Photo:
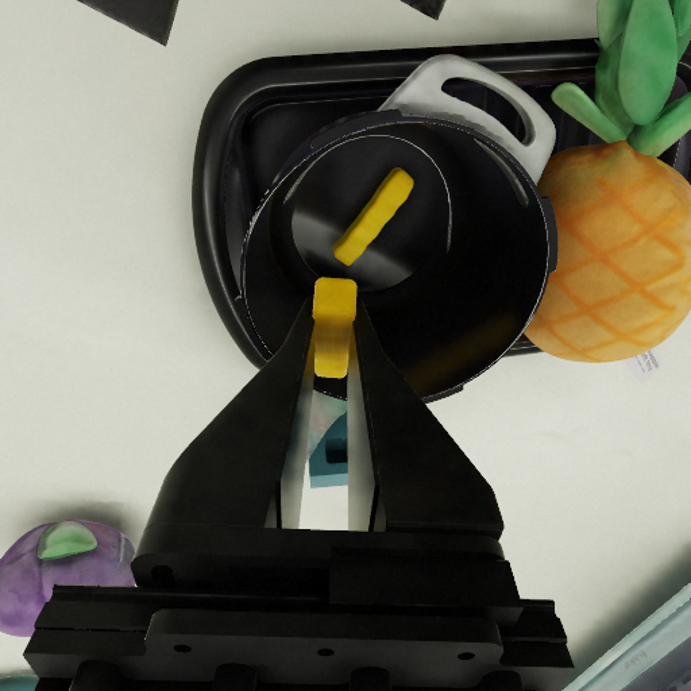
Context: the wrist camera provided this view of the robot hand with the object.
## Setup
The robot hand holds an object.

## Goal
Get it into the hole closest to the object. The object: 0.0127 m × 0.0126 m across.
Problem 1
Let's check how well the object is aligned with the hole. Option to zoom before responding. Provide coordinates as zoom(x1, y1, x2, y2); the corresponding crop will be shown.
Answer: zoom(220, 280, 460, 520)
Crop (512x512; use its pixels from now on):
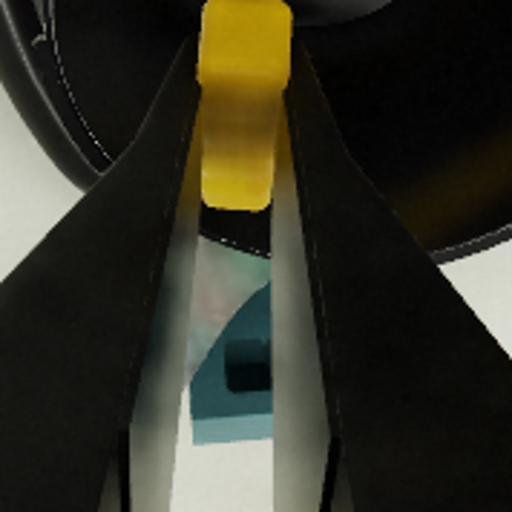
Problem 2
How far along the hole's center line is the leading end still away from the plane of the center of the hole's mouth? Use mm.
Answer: Hard to tell from nearly end-on: roughly 78 to 106 mm. A look from the side would settle it.
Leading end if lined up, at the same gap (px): (274, 223)
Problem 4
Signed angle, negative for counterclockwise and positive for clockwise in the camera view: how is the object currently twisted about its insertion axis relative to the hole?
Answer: 8°
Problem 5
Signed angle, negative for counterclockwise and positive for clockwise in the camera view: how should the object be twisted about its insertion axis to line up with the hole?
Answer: -8°
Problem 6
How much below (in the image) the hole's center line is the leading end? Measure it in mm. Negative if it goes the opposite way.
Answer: -7.7
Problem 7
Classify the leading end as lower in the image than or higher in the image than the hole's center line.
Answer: Higher
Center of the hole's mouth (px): (251, 364)
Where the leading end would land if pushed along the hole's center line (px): (225, 335)
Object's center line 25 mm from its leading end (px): (239, 122)
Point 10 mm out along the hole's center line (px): (252, 355)
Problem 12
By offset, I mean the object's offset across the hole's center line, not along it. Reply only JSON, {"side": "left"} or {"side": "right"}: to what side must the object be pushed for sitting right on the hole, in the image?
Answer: {"side": "right"}
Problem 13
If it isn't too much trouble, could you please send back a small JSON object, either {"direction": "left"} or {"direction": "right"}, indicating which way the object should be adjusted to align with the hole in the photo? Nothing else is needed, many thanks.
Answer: {"direction": "right"}
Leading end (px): (236, 181)
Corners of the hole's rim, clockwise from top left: (222, 341), (274, 336), (279, 389), (226, 393)
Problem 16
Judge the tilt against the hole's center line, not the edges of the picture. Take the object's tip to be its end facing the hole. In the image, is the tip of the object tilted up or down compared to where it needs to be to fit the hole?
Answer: up
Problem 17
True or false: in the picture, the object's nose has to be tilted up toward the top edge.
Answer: False
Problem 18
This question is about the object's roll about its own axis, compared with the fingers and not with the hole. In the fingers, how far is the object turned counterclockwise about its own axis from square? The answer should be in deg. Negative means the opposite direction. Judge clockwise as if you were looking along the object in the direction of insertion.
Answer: -1
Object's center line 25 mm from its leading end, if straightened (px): (240, 115)
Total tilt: 3°
